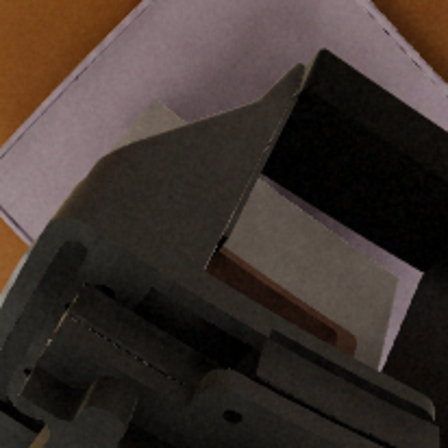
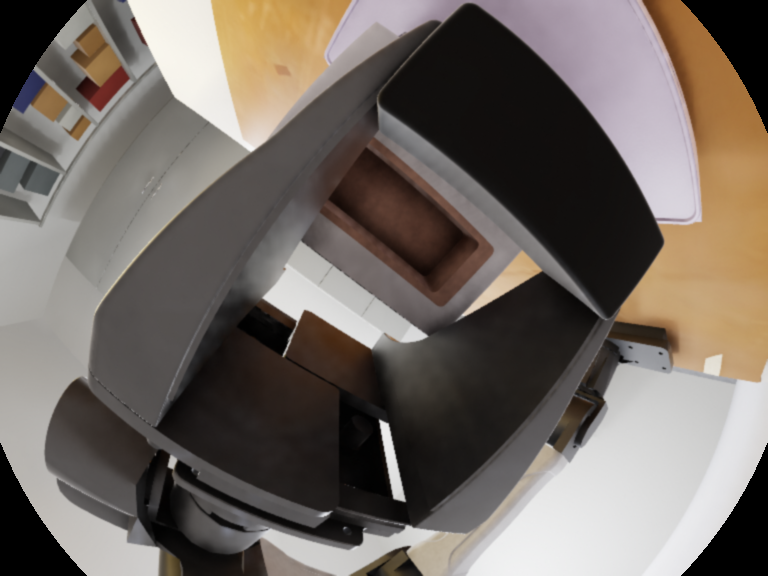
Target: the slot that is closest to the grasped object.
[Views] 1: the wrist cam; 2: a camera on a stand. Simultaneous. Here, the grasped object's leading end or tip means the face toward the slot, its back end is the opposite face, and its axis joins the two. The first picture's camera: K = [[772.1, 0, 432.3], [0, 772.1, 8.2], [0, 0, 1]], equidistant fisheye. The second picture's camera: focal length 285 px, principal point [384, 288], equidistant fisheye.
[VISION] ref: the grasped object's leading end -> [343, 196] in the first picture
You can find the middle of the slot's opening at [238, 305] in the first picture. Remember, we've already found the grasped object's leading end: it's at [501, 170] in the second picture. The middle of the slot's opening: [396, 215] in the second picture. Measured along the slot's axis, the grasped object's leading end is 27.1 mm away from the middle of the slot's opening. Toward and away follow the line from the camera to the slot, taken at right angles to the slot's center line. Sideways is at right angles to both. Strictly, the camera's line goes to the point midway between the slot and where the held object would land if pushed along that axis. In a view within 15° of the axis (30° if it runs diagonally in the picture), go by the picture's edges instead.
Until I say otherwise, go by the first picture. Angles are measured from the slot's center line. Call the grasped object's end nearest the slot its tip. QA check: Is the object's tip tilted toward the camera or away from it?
The tip is tilted 3° away from the camera.
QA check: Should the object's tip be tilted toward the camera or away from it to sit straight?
The tip should be tilted 3° toward the camera.
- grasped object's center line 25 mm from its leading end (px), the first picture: [406, 132]
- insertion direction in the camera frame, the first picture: [-0.63, 0.69, 0.35]
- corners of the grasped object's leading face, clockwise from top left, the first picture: [265, 114], [432, 221], [424, 277], [242, 164]
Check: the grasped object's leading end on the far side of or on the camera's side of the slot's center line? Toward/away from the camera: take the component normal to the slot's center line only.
far side
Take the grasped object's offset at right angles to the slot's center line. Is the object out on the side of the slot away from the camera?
Yes
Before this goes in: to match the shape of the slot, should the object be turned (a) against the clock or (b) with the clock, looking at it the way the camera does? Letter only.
b
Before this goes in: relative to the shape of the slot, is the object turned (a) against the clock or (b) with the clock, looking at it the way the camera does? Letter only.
a
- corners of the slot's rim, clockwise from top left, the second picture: [351, 129], [480, 244], [434, 294], [302, 189]
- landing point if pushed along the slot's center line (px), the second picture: [460, 170]
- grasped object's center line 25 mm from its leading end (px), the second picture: [572, 177]
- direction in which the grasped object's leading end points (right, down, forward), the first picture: [-0.61, 0.68, 0.40]
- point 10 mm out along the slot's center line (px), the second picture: [400, 220]
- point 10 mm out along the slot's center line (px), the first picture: [259, 284]
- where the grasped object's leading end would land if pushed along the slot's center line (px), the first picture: [283, 256]
